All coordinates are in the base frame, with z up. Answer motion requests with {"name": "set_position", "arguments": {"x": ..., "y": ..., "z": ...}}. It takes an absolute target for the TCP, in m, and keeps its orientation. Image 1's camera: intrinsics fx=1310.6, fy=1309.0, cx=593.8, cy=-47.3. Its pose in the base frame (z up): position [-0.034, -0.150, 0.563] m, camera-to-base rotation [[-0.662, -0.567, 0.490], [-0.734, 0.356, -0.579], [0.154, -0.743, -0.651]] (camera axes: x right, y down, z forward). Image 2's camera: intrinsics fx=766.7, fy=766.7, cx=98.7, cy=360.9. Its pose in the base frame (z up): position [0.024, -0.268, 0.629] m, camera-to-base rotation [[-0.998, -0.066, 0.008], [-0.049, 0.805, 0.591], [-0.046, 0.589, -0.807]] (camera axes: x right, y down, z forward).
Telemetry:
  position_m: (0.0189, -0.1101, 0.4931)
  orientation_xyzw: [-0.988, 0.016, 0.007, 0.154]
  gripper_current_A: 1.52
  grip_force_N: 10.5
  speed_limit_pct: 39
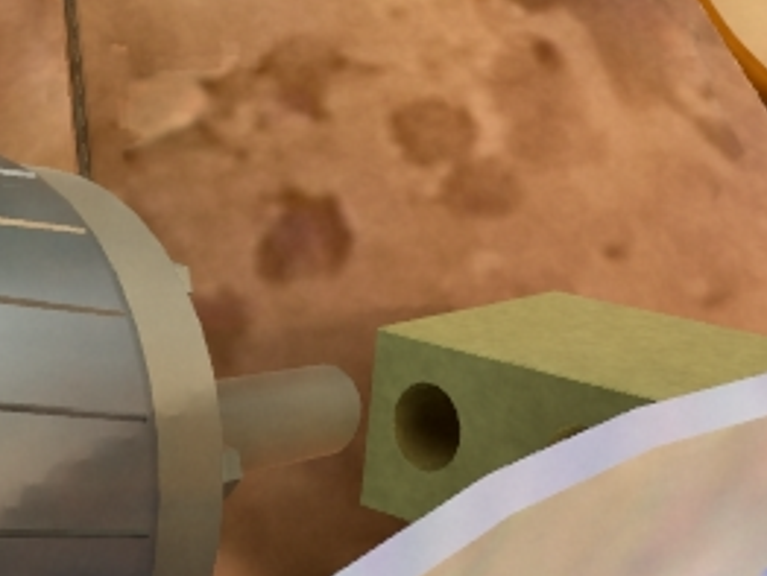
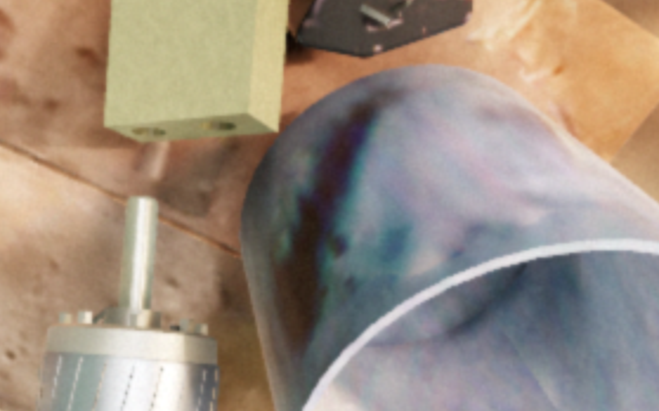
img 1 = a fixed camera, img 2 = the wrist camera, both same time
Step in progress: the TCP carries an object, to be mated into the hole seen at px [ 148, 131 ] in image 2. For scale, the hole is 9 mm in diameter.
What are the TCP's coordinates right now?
(0.0189, -0.1101, 0.4931)
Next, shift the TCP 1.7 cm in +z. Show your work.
Now at (0.0189, -0.1101, 0.4931)
Move by (0.0000, 0.0000, 0.0170)
x: 0.0189 + 0.0000 = 0.0189
y: -0.1101 + 0.0000 = -0.1101
z: 0.4931 + 0.0170 = 0.5101
Answer: {"name": "set_position", "arguments": {"x": 0.0189, "y": -0.1101, "z": 0.5101}}
